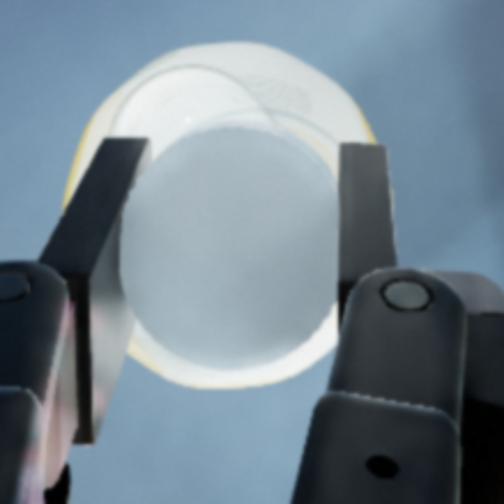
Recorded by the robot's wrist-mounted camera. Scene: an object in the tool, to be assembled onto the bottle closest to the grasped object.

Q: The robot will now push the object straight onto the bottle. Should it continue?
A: No. Tilt the object's upper end 13° up in the image, pivoting on its leading end. Shift the object 8.5 mm left and 12.3 mm up in the image. Then guide it straight on.

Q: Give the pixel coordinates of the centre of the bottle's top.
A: [188, 146]

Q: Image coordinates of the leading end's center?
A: [240, 230]

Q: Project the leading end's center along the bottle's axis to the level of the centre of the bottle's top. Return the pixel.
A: [243, 234]
